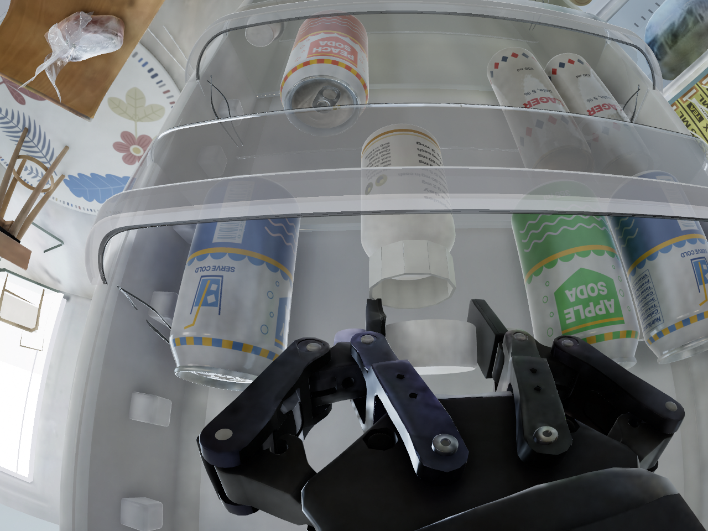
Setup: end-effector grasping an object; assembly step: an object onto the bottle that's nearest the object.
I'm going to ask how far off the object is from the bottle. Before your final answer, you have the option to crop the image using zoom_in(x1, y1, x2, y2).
zoom_in(300, 220, 480, 400)
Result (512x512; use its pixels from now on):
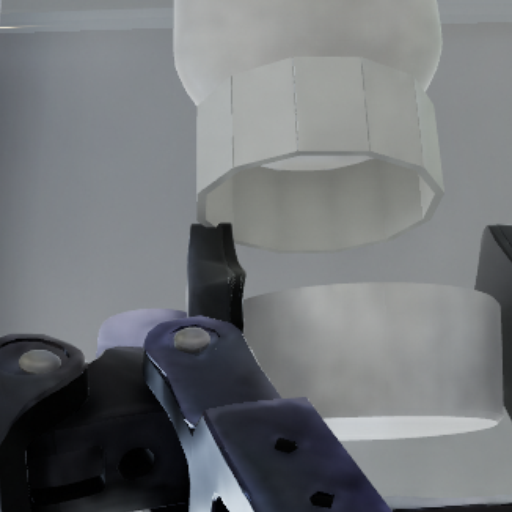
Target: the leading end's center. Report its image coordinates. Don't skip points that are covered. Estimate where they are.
(361,313)
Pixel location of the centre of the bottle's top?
(319,208)
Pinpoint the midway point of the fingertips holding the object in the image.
(351,277)
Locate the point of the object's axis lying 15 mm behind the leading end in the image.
(363,407)
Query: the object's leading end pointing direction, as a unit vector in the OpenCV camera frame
[0.03, -0.93, 0.37]
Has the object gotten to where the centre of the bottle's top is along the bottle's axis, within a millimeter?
No
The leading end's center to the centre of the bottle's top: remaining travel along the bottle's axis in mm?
13 mm
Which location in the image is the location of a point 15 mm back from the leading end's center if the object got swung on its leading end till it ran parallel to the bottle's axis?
(366,405)
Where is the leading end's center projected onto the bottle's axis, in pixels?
(322,287)
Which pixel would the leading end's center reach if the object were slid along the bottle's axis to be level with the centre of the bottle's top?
(357,239)
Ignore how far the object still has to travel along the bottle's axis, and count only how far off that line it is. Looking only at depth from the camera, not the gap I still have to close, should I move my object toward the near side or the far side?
Toward the near side.
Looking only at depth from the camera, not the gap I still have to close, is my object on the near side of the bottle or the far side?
It's on the far side.
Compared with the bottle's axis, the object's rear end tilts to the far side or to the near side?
Far side
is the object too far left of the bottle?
no
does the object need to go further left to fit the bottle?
yes
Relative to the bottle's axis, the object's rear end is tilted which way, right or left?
Left
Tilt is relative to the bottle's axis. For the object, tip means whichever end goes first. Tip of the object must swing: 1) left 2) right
1
